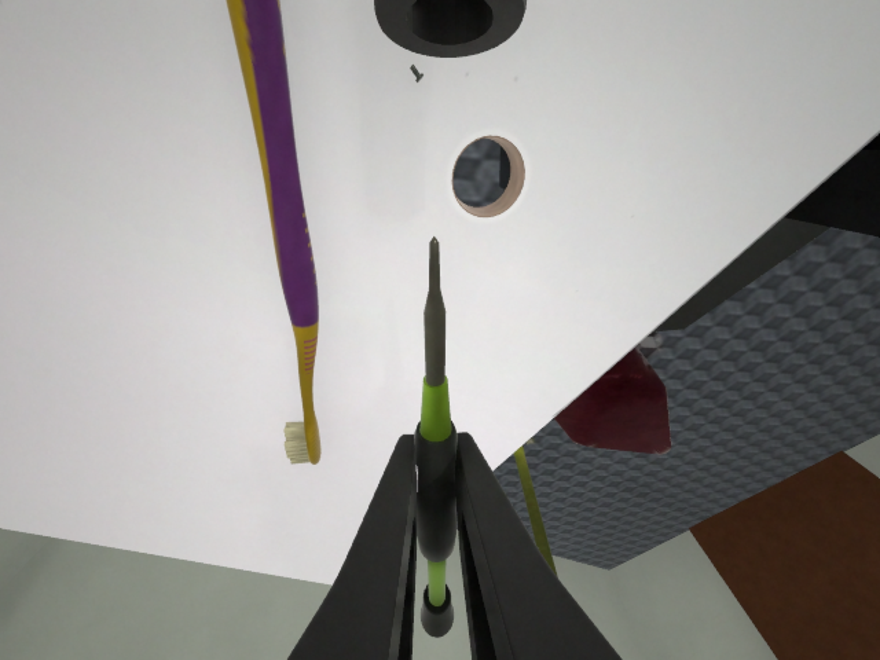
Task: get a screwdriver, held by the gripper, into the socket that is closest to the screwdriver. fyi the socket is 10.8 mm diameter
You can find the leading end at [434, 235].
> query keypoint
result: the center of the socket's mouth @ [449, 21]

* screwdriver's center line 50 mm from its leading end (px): [436, 462]
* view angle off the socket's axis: 65 degrees
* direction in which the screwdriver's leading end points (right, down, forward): [0.00, -0.86, -0.51]
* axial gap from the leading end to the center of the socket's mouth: 25.2 mm

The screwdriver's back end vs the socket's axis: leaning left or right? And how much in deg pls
0 degrees

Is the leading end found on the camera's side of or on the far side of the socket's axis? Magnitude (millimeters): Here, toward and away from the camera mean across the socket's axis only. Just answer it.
camera's side, 4.6 mm

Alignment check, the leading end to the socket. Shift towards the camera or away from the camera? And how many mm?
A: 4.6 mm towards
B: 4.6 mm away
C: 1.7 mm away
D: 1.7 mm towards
B

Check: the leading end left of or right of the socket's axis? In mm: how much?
left, 2.0 mm

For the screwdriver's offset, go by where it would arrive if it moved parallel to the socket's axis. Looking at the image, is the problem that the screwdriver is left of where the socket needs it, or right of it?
It's left of it.

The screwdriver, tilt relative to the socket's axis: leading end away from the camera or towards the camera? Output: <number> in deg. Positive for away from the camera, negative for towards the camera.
-10

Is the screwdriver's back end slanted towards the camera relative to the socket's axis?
no
